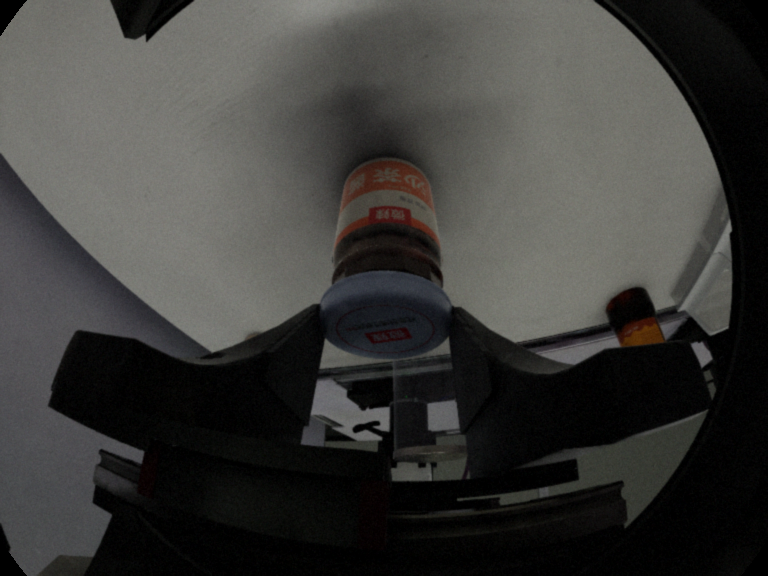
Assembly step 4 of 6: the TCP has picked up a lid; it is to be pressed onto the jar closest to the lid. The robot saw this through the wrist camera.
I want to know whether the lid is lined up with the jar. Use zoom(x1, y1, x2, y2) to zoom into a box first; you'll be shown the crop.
zoom(300, 160, 500, 360)
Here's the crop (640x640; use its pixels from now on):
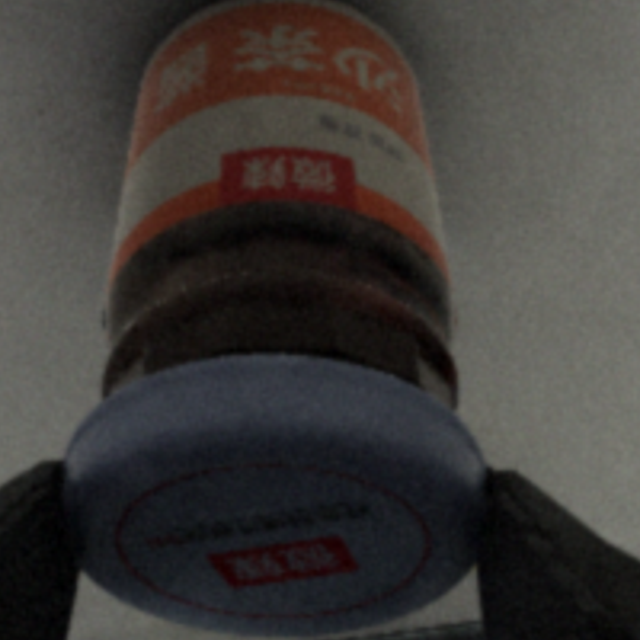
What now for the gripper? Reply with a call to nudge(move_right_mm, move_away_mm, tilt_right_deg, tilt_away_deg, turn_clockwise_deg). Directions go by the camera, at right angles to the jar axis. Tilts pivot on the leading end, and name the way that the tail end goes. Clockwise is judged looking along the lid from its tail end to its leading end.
nudge(0.8, 5.9, 1, 0, 0)
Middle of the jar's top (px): [279, 459]
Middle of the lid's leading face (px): [274, 487]
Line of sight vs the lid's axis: 57.7 degrees
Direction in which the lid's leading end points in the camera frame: [0.02, -0.80, 0.60]
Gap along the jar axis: 9.1 mm
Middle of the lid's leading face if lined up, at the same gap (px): [279, 508]
